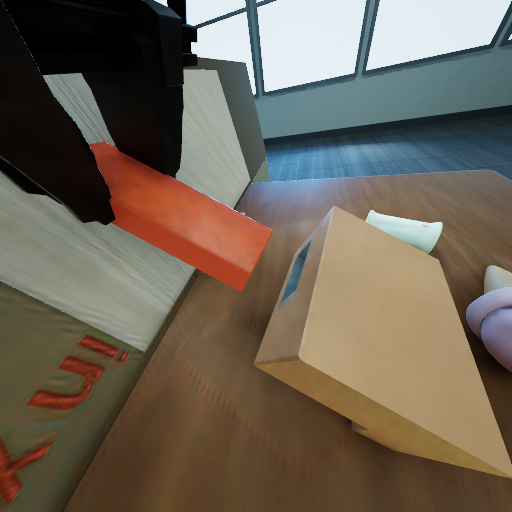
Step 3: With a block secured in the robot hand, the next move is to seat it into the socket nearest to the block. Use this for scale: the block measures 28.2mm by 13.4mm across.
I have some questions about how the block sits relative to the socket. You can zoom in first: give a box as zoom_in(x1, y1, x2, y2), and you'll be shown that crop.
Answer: zoom_in(90, 150, 390, 450)
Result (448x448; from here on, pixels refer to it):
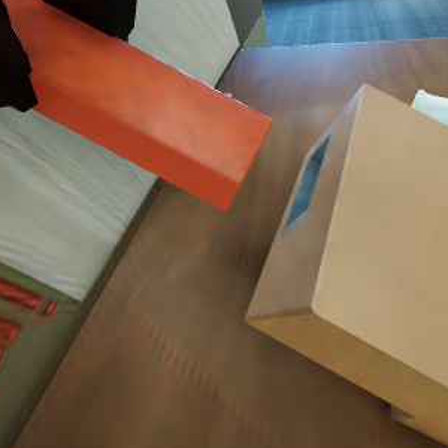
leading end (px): (251, 163)
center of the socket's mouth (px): (308, 178)
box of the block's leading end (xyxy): [225, 119, 274, 213]
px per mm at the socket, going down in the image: 3.3
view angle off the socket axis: 78°
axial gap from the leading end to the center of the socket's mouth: 18 mm
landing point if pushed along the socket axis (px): (306, 193)
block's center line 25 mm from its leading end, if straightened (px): (174, 121)

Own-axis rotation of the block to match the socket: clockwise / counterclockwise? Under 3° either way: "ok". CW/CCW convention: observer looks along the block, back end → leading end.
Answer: clockwise

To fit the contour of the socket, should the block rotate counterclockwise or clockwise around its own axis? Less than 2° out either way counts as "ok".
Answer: clockwise

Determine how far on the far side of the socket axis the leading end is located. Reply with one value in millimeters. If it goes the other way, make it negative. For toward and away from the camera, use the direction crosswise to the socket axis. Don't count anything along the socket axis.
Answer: -7

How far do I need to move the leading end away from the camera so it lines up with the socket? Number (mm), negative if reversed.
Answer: 7

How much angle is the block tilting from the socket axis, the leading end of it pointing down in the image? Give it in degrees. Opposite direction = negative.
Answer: 0
